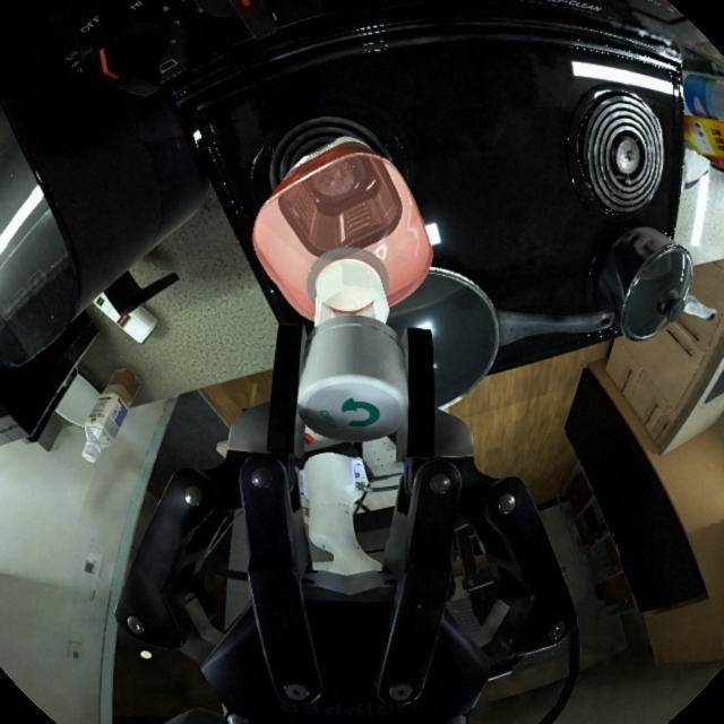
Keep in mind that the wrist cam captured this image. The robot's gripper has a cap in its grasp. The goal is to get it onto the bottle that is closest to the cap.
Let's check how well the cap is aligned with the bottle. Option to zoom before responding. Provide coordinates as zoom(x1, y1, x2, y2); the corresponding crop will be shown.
zoom(230, 250, 440, 460)
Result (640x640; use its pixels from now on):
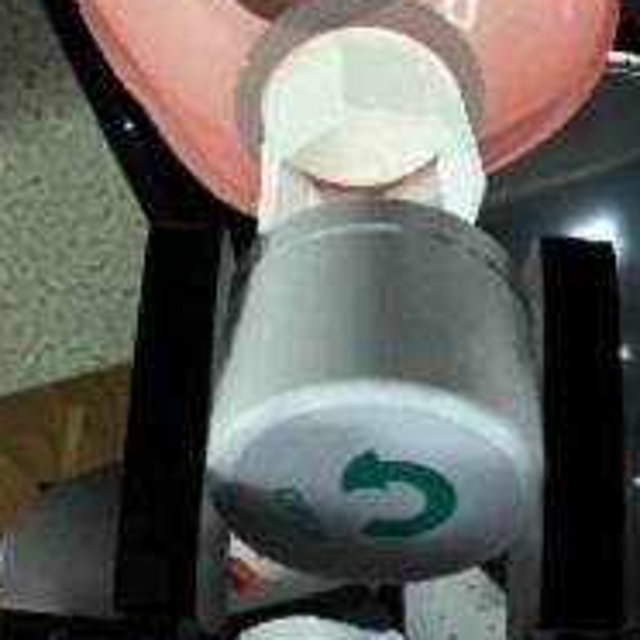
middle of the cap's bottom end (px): [378, 319]
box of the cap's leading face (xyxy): [226, 196, 529, 418]
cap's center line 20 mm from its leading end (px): [375, 474]
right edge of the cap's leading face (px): [532, 313]
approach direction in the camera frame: [-0.08, -0.65, 0.75]
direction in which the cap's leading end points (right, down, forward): [0.00, -0.71, 0.71]
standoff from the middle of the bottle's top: 14.9 mm
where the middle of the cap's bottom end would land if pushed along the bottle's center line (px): [371, 236]
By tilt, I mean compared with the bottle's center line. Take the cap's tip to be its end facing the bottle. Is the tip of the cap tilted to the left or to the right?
The tip is tilted to the right.
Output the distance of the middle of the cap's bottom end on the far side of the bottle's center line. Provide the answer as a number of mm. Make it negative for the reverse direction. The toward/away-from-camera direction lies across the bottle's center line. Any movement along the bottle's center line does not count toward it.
4.0
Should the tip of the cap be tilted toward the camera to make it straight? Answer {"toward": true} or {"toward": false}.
{"toward": false}
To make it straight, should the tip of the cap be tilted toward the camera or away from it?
The tip should be tilted 3.8° away from the camera.
